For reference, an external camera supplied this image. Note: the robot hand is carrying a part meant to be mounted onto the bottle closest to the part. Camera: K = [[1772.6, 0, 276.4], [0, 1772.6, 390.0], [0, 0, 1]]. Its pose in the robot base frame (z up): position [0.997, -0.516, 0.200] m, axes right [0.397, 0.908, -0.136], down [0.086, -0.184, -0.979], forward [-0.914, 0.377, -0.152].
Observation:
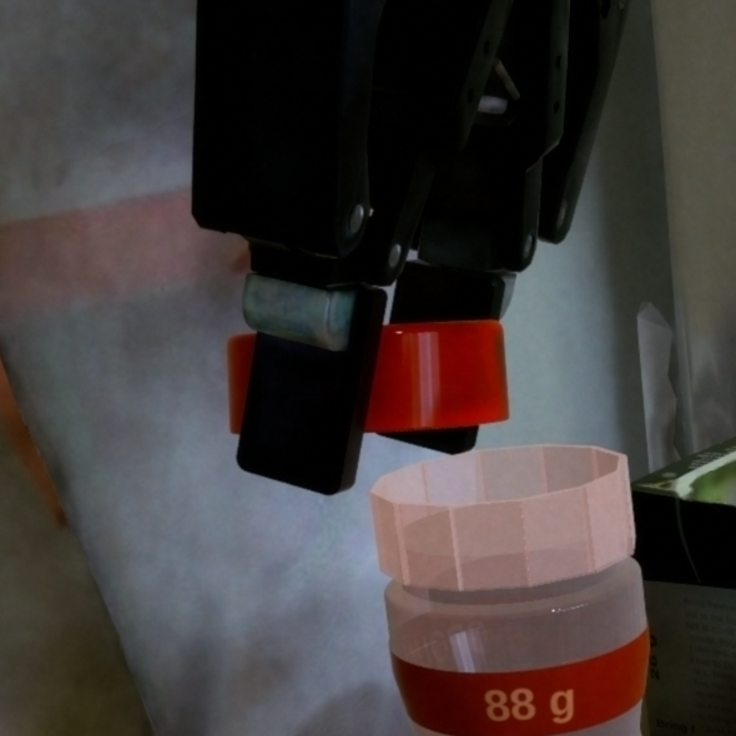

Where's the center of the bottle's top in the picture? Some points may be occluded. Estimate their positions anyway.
(497, 473)
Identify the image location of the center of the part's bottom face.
(369, 426)
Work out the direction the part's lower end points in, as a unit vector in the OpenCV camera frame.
[0.06, 1.00, 0.02]
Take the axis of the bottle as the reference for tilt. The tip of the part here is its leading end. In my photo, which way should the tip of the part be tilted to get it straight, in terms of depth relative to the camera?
Away from the camera
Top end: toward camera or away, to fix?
toward
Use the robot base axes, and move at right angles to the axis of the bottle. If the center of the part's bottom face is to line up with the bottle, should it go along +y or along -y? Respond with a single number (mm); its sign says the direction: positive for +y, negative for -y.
14.6
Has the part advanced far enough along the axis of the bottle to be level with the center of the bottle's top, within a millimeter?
No
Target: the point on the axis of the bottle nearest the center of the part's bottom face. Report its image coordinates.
(492, 423)
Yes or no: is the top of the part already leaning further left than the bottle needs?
no
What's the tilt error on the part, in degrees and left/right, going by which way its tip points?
4° left
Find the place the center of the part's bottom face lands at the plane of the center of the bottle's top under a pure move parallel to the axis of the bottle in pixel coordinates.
(375, 474)
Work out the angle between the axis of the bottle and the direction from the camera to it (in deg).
78
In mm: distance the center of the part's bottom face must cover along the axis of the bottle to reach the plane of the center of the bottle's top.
9.5 mm
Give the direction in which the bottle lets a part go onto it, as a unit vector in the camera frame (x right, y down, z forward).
[0.14, 0.98, 0.15]
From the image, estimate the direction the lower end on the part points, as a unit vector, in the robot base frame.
[0.09, -0.13, -0.99]
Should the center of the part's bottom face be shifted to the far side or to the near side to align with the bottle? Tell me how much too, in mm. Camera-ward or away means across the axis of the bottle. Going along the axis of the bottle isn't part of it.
13.0 mm to the near side
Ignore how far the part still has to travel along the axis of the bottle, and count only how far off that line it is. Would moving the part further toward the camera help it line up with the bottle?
Yes
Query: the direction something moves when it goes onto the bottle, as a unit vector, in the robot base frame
[0.00, 0.00, -1.00]
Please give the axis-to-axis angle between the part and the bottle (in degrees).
9
